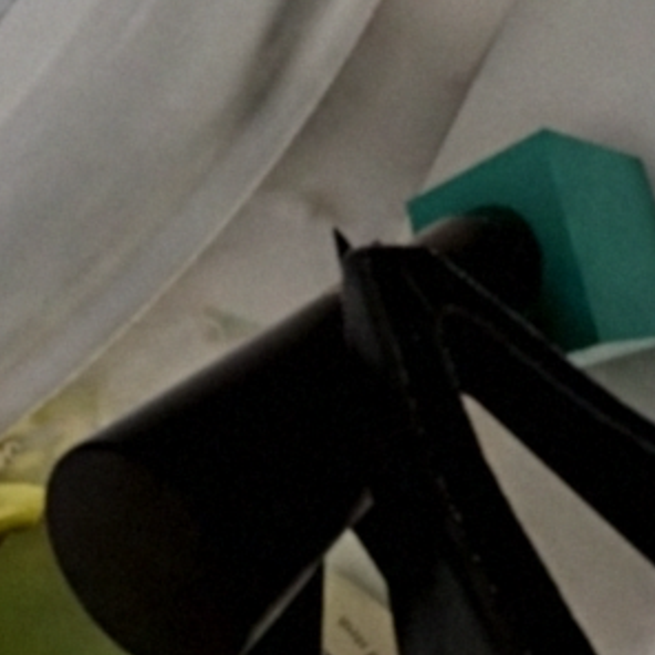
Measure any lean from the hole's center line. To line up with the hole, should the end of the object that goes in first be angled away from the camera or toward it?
toward
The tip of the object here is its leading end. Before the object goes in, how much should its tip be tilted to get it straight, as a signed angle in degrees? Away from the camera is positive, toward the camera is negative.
-16°
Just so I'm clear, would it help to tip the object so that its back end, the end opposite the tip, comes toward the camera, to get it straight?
No
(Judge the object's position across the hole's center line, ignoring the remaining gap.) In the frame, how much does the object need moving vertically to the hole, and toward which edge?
2 mm, toward the top edge
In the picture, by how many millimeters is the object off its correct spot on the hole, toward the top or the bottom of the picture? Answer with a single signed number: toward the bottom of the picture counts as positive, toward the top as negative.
+2 mm
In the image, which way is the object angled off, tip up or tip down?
Tip up
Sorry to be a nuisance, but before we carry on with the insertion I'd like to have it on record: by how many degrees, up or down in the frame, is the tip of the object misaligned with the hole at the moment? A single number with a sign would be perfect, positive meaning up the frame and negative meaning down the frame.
+20°
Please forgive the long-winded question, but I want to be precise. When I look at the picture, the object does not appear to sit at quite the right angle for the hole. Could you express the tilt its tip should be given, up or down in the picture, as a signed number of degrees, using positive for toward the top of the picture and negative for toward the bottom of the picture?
-20°
